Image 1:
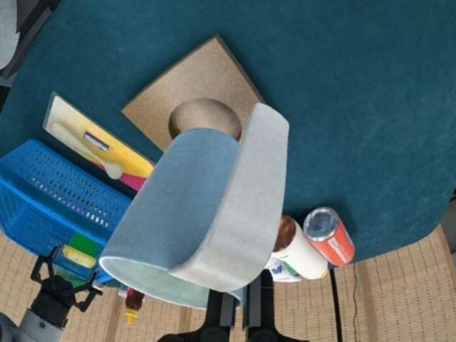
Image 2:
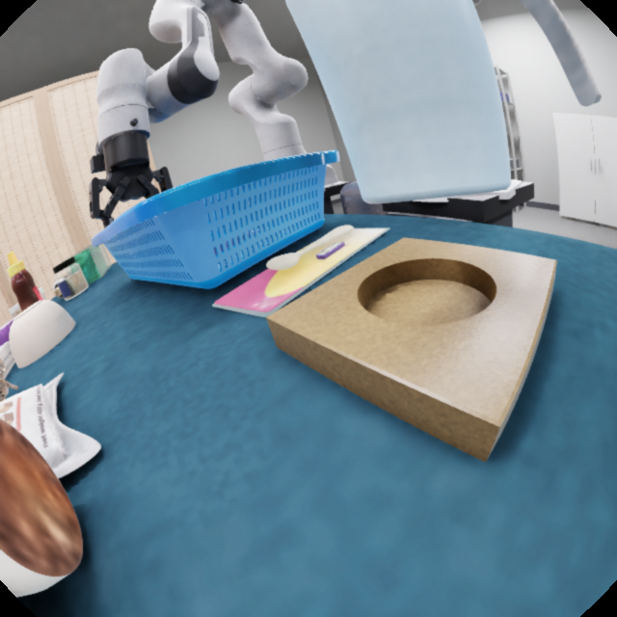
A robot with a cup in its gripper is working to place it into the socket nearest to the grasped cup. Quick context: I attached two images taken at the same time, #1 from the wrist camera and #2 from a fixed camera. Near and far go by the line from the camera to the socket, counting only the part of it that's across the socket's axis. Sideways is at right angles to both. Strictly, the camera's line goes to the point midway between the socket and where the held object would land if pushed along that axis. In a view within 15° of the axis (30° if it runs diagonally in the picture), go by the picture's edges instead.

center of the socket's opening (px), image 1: [204, 130]
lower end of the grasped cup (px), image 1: [208, 159]
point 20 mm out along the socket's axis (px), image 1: [201, 143]
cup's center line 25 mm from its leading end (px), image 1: [201, 183]
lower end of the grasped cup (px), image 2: [437, 193]
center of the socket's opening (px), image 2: [426, 284]
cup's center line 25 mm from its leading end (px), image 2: [425, 134]
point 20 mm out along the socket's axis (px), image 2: [423, 246]
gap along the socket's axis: 45 mm
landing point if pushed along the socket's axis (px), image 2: [444, 290]
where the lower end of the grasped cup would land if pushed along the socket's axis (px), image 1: [214, 126]
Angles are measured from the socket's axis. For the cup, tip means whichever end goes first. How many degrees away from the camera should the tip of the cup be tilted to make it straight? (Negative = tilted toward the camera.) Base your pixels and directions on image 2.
5.5°
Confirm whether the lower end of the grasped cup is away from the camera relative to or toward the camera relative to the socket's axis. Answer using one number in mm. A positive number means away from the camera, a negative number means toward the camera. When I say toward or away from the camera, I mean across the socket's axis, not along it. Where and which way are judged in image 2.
-7
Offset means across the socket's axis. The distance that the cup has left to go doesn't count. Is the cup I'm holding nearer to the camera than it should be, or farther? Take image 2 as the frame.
It's nearer than it should be.
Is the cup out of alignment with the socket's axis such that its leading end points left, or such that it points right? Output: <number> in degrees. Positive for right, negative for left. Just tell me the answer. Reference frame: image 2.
2.1
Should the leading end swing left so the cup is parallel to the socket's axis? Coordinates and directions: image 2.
yes
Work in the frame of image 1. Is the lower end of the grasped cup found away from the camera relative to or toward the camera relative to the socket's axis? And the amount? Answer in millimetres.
7 mm toward
